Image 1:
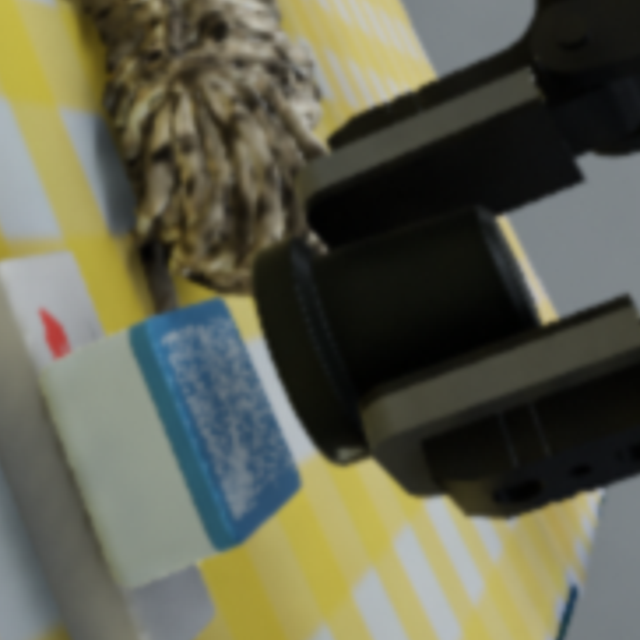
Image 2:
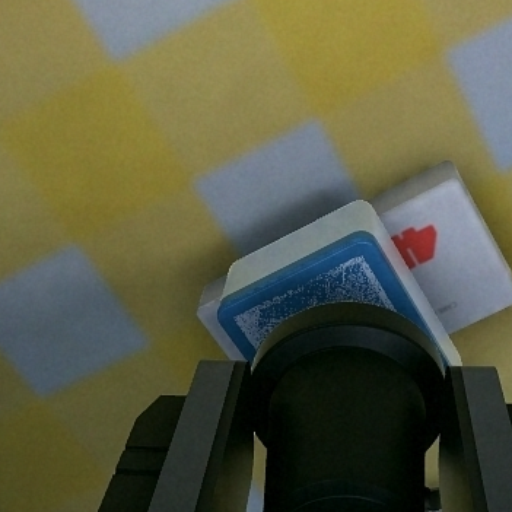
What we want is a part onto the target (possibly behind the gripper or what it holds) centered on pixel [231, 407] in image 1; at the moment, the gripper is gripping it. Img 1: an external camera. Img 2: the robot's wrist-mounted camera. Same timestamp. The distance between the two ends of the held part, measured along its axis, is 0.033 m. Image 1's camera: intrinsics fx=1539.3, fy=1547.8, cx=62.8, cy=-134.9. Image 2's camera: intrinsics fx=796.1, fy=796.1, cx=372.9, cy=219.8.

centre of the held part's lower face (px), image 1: [295, 357]
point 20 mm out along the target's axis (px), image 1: [354, 355]
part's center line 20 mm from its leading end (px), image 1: [427, 306]
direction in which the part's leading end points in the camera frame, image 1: [-0.88, 0.42, 0.23]
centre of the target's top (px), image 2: [348, 365]
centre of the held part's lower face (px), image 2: [347, 380]
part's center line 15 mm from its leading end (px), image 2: [345, 445]
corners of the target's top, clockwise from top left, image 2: [208, 312], [368, 231], [478, 414], [331, 480]
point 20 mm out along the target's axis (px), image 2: [349, 439]
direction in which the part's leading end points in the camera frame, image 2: [-0.01, -0.45, 0.89]
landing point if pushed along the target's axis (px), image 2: [347, 334]
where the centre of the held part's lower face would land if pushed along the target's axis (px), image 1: [213, 393]

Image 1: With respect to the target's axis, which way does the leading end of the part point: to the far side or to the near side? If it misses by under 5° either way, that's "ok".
ok

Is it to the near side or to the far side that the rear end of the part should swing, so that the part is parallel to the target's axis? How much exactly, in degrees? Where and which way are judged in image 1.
near side, 1.2°

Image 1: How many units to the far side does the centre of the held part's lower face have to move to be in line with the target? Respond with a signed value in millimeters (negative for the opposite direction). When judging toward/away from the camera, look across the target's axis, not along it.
5.8

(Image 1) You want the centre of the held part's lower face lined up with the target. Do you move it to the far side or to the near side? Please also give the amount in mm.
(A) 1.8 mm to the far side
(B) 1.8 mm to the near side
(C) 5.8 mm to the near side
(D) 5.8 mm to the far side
D

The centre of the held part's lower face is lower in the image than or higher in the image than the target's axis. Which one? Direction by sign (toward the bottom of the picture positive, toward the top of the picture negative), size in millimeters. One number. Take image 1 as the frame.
-2.8

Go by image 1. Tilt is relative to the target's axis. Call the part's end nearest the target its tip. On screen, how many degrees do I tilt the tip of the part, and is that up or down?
2.1°, down

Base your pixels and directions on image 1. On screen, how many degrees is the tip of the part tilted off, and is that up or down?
2.1°, up

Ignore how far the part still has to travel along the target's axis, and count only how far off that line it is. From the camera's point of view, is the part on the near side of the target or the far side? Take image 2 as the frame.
The near side.

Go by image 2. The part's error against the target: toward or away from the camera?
Toward
